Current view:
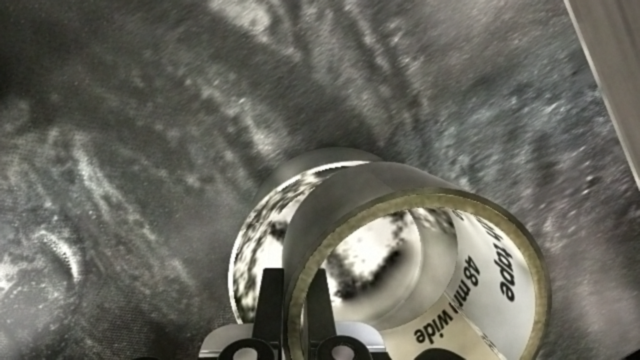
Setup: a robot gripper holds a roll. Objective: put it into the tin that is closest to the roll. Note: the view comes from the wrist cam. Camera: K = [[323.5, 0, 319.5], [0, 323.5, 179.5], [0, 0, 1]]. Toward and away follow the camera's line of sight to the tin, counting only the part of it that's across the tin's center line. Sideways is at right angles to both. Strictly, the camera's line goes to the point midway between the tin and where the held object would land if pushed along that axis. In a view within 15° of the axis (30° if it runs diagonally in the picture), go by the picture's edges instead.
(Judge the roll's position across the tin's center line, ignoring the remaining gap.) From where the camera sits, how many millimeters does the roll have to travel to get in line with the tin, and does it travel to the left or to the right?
16.1 mm, to the left
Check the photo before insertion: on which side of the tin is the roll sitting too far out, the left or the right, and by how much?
The right, 16.1 mm
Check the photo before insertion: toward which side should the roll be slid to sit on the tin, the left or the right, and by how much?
The left, 16.1 mm
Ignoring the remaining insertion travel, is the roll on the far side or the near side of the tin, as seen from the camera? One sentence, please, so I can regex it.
It is on the near side.
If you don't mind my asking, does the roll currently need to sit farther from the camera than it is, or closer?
farther
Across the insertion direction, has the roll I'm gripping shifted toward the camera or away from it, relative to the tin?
It has shifted toward the camera.
